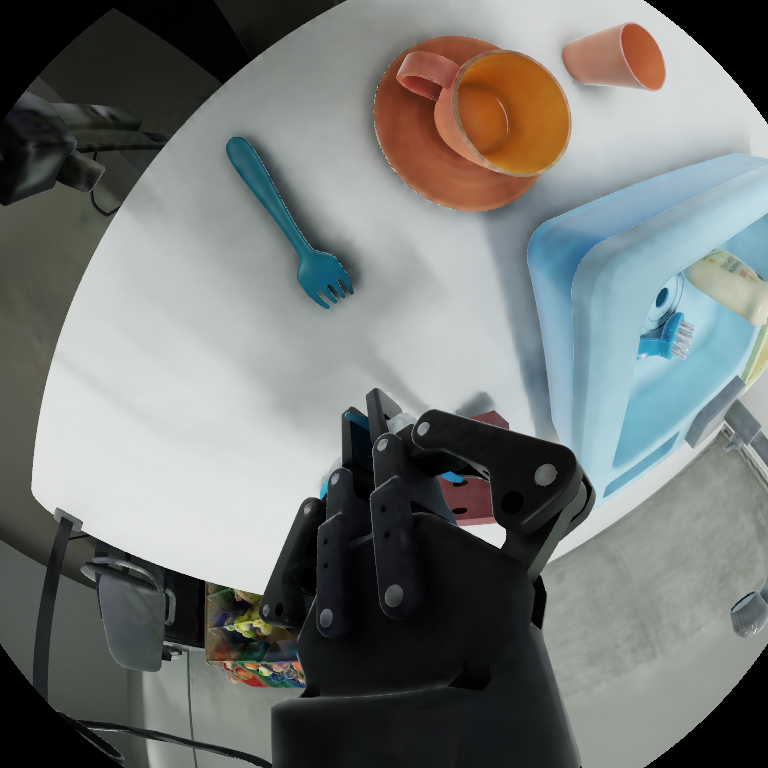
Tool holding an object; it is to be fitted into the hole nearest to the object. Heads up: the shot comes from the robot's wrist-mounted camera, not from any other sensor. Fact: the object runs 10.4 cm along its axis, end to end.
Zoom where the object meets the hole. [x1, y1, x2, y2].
[400, 420, 500, 520]
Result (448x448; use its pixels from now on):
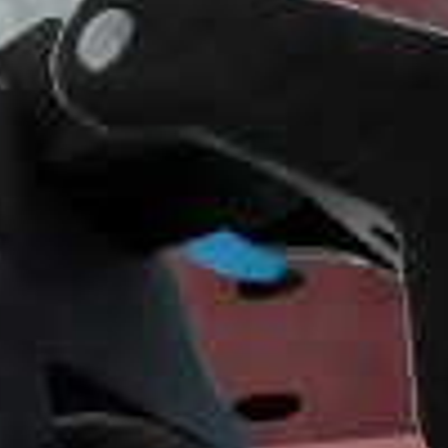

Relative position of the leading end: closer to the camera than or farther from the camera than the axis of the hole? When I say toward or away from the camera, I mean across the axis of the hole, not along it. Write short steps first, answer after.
Leading end at (267, 274), hole at (270, 283)
Gap along the axis ≈ 9.8 mm
Pushed straight in, it lands at (300, 288)
Its miss has a component of 29.3 px closer to the camera
Scale that way ≈ 5.1 px/mm
Offset = 29.3 / 5.1 = 5.7 mm
=> closer

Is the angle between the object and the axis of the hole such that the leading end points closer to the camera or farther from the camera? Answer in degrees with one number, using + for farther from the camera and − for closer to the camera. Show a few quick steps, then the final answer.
Leading end at (267, 274)
10 mm back along its center line: (236, 254)
If it were straight, that would be at (231, 257)
The difference has a component of 3.4 px closer to the camera
At about 5.36 px/mm, that's 3.4 / 5.36 = 0.6 mm
Its rear end leans asin(0.6 / 10) = 3° that way, so its leading end points farther from the camera
=> 3

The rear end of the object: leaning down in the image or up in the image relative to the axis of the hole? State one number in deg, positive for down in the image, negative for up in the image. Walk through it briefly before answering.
Leading end at (267, 274)
10 mm back along its center line: (236, 254)
If it were straight, that would be at (231, 257)
The difference has a component of 4.8 px up in the image
At about 6.83 px/mm, that's 4.8 / 6.83 = 0.7 mm
Its rear end leans asin(0.7 / 10) = 4° that way, so its leading end points down in the image
=> -4
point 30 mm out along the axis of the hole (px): (160, 234)
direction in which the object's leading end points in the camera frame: [0.63, 0.51, 0.59]
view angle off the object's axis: 33°
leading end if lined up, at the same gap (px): (237, 268)
